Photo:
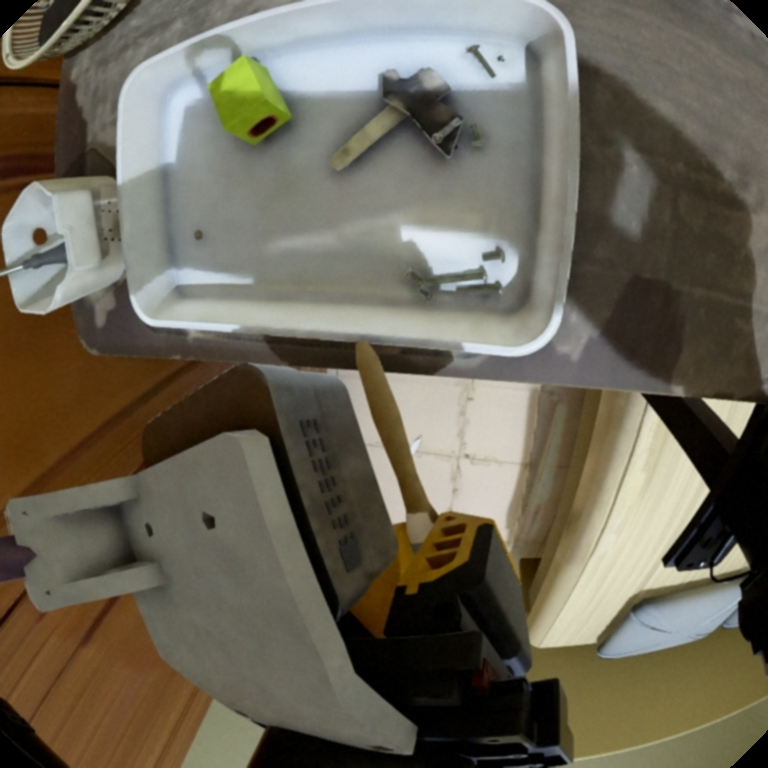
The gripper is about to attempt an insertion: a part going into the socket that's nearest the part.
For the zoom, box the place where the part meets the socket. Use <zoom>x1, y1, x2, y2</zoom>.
<zoom>60, 30, 530, 500</zoom>
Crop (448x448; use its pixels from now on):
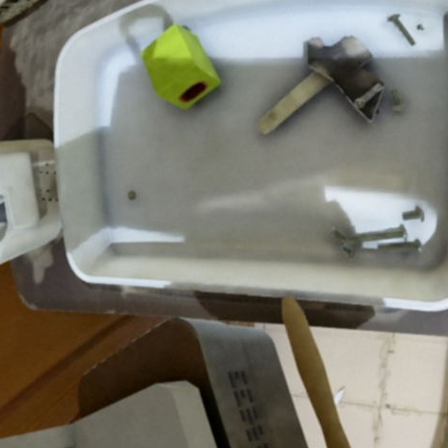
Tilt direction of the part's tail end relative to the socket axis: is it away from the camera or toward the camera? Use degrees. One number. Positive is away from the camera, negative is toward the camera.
-15
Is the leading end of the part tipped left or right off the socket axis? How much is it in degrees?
6 degrees right
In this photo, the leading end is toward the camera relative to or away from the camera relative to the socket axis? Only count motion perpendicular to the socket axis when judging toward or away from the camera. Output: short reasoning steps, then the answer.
Leading end at [287, 298], socket at [193, 92]
Gap along the axis ≈ 124.5 mm
Pushed straight in, it lands at [193, 96]
Its miss has a component of 3.7 px away from the camera
Scale that way ≈ 1.05 px/mm
Offset = 3.7 / 1.05 = 3.5 mm
Answer: away
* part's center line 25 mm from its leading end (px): [304, 348]
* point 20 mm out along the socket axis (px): [205, 117]
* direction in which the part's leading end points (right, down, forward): [-0.32, -0.93, 0.15]
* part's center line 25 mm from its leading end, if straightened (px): [309, 346]
